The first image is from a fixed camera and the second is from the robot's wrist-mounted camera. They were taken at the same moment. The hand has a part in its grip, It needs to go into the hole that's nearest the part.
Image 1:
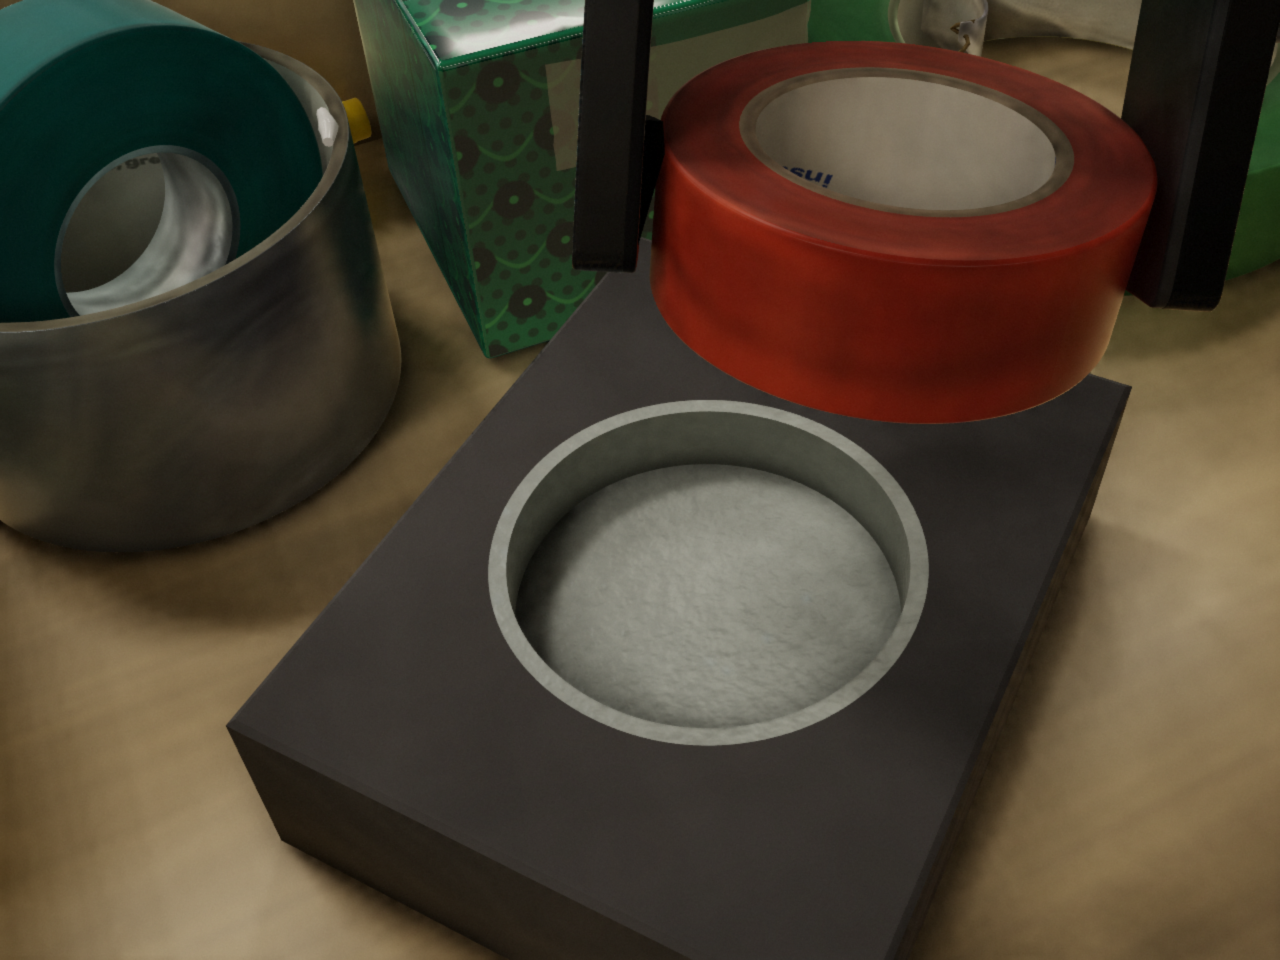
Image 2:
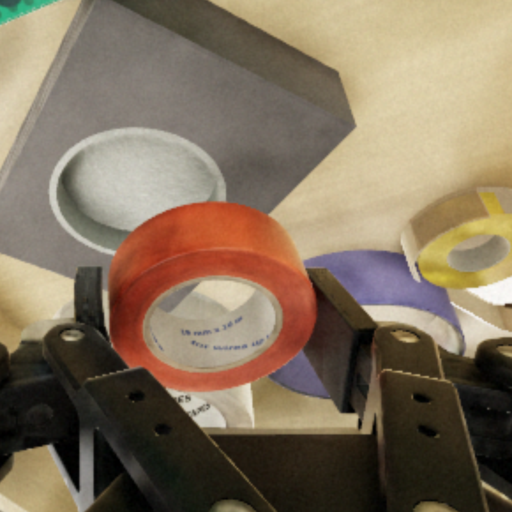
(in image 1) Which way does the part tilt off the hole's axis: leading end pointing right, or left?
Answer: left

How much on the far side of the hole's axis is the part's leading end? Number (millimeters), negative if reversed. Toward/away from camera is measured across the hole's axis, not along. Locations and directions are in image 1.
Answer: 10

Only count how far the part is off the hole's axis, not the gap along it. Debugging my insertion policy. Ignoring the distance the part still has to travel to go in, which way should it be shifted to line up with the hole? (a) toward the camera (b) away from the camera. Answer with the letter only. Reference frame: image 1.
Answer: a

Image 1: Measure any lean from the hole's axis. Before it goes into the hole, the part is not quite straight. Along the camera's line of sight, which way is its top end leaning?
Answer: Away from the camera
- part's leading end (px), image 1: (877, 288)
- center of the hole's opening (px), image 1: (707, 553)
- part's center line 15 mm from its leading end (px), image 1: (899, 170)
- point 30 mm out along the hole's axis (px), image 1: (707, 394)
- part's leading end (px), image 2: (202, 278)
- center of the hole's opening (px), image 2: (136, 199)
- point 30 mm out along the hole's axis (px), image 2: (133, 267)
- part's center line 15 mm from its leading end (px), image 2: (210, 316)
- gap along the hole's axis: 39 mm
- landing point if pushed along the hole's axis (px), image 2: (198, 184)
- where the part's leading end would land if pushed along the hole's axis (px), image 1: (850, 509)
